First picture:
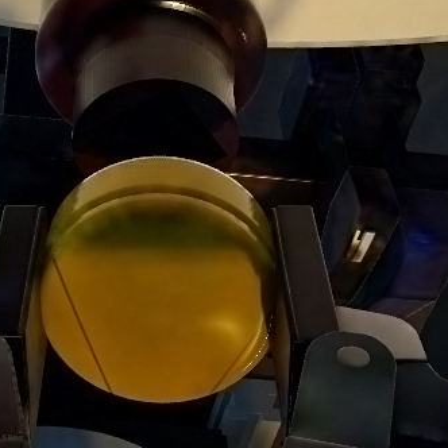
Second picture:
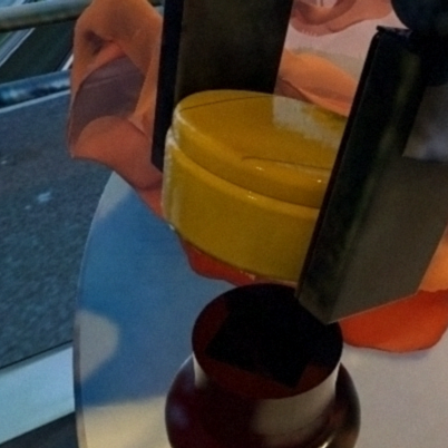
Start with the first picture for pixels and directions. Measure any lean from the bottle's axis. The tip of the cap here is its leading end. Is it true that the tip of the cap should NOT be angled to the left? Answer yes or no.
no

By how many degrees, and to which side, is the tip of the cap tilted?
2° to the right

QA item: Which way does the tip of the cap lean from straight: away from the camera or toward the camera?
The tip leans 16° away from the camera.

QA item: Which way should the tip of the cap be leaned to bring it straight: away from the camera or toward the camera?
The tip should be leaned 16° toward the camera.
